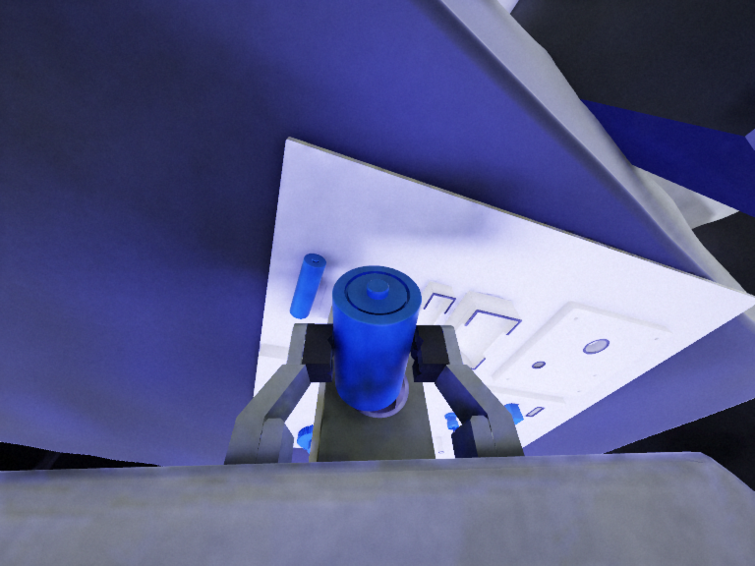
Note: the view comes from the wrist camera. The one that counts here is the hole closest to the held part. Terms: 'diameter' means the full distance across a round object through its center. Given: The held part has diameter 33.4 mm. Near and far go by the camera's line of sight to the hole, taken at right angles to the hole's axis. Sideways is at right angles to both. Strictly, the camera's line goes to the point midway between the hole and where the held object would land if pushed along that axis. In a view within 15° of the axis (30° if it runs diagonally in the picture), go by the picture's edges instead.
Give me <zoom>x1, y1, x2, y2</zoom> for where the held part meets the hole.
<zoom>260, 270, 500, 510</zoom>
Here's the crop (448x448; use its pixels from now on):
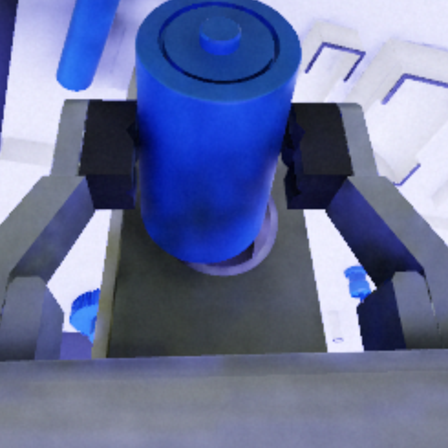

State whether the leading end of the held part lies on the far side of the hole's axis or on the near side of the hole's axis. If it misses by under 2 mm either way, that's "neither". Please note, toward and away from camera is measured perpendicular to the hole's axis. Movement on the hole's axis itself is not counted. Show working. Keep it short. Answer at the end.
Leading end at (203, 203), hole at (214, 205)
Gap along the axis ≈ 11.6 mm
Pushed straight in, it lands at (191, 225)
Its miss has a component of 28.5 px to the near side
Scale that way ≈ 3.05 px/mm
Offset = 28.5 / 3.05 = 9.3 mm
=> Near side

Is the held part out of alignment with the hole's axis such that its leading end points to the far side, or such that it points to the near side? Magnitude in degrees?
5° to the far side

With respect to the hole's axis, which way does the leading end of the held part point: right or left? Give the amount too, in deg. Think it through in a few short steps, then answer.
Leading end at (203, 203)
50 mm back along its center line: (217, 67)
If it were straight, that would be at (268, 74)
The difference has a component of 48.1 px left
At about 4.81 px/mm, that's 48.1 / 4.81 = 10.0 mm
Its rear end leans asin(10.0 / 50) = 12° that way, so its leading end points right
=> 12° right

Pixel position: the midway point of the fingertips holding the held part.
(212, 109)

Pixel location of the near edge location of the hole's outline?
(188, 257)

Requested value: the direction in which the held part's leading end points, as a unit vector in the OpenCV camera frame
[-0.08, 0.77, 0.63]
